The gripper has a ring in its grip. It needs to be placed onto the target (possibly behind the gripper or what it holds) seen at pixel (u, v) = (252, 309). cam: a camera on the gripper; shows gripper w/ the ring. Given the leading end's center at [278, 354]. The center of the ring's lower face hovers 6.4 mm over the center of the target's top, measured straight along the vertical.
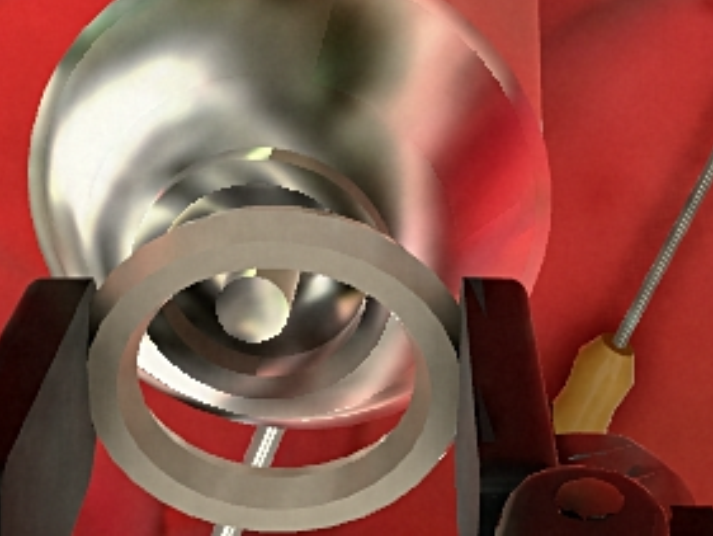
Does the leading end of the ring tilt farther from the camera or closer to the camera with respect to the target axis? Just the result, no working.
closer

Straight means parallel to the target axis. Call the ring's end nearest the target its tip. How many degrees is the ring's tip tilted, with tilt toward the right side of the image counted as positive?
-6°

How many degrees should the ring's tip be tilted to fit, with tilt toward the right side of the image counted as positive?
6°

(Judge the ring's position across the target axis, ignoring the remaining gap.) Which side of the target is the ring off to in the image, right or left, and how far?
Right, 4 mm
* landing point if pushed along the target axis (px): [288, 320]
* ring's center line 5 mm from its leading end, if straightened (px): [271, 382]
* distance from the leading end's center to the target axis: 4 mm
